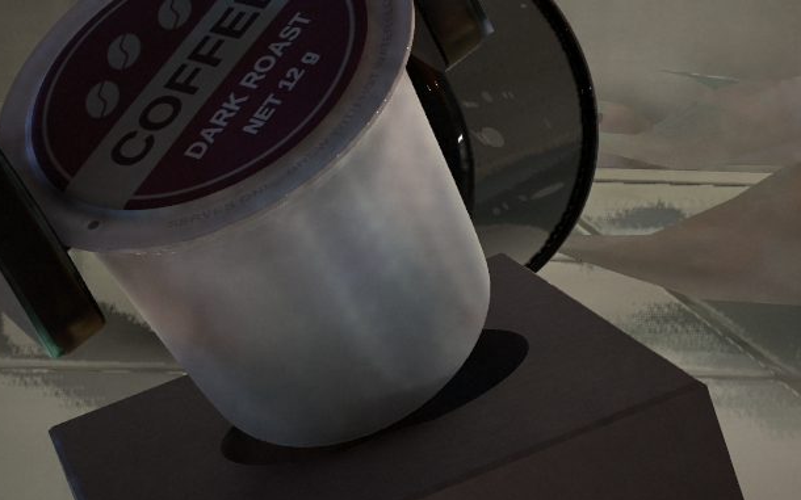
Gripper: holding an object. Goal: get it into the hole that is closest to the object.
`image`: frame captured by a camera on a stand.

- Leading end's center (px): (350, 330)
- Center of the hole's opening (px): (374, 395)
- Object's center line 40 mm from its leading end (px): (218, 107)
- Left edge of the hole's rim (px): (220, 449)
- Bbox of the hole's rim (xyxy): [221, 329, 528, 465]
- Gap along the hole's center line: 8.9 mm
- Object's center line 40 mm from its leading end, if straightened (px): (240, 21)
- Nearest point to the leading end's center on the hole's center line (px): (350, 328)
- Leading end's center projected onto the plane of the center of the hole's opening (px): (373, 397)

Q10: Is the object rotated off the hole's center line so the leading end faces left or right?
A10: Right

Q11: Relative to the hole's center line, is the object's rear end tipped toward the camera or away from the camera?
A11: Toward

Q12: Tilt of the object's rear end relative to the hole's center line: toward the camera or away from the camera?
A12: Toward

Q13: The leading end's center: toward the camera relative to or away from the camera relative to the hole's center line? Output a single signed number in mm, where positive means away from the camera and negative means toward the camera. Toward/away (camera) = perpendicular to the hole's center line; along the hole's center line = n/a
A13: -0.9

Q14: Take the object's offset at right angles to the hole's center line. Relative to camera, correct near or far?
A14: Far
